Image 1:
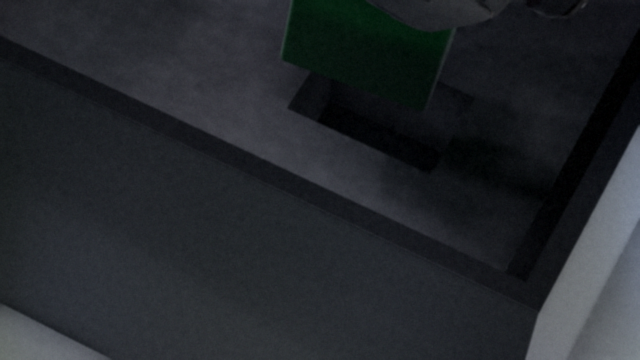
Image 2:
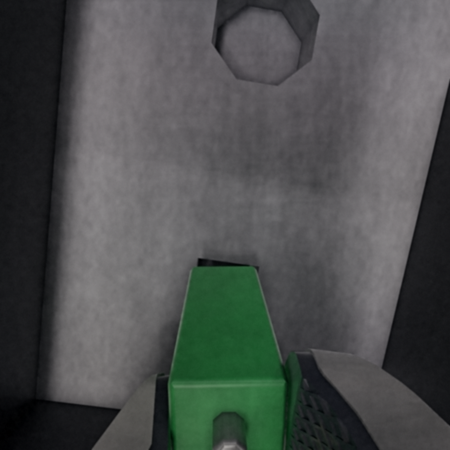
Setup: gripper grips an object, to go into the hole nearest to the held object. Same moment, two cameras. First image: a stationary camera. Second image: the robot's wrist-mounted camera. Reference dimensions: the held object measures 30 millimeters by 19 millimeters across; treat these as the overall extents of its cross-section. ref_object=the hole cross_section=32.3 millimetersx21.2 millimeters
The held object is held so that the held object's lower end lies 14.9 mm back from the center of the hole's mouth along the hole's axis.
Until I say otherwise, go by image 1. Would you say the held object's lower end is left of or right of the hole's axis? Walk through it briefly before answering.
Leading end at (366, 51), hole at (381, 103)
Gap along the axis ≈ 14.9 mm
Pushed straight in, it lands at (361, 95)
Its miss has a component of 20.9 px left
Scale that way ≈ 4.98 px/mm
Offset = 20.9 / 4.98 = 4.2 mm
So: left
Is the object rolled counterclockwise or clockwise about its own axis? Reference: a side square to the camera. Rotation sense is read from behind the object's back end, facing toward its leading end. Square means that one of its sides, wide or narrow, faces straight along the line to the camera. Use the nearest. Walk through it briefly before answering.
Across its leading end, its midline runs from (293, 25) to (438, 78)
Square to the camera, that would run from (291, 31) to (440, 71)
So it's rolled about 6° clockwise
So: clockwise
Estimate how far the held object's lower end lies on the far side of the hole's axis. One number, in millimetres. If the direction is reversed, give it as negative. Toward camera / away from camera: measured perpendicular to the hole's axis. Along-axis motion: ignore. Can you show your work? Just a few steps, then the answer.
Image 1: leading end at (366, 51), hole at (381, 103)
Image 2: leading end at (223, 312), hole at (221, 307)
Let g be the gap along the axis, d the offset away from image 1's camera, and s the offset to the right in image 1
s ≈ -4.2 mm
In image 1 it looks 9.6 mm out along the axis: 0.57 g + 0.82 d + 0.01 s = 9.6
In image 2 it looks 0.5 mm across the axis (right is positive): 0.98 d + 0.19 s = 0.5
Solving: g = 15.0 mm, d = 1.3 mm
So: +1.3
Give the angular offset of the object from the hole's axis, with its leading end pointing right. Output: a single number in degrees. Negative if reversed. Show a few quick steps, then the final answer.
Leading end at (366, 51)
10 mm back along its center line: (373, 22)
If it were straight, that would be at (369, 20)
The difference has a component of 4.8 px right
At about 5.26 px/mm, that's 4.8 / 5.26 = 0.9 mm
Its back end leans asin(0.9 / 10) = 5° that way, so its leading end points left
So: -5
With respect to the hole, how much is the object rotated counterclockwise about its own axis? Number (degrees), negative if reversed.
+9
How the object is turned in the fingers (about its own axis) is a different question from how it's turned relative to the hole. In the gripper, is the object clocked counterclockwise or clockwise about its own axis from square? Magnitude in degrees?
0 deg
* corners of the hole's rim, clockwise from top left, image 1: (334, 33), (476, 97), (430, 175), (285, 108)
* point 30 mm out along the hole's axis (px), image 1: (392, 12)
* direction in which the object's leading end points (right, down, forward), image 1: [-0.13, 0.50, 0.86]
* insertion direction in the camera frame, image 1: [-0.04, 0.53, 0.85]
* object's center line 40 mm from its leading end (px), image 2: (226, 413)
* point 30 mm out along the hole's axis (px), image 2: (223, 351)
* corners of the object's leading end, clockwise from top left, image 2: (190, 265), (256, 264), (254, 355), (192, 356)
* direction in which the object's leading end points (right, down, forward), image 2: [-0.02, -0.25, 0.97]
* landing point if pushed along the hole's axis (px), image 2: (222, 294)
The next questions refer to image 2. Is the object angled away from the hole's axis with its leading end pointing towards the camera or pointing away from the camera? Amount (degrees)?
towards, 5 deg
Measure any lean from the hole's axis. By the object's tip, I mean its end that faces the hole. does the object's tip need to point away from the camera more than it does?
yes
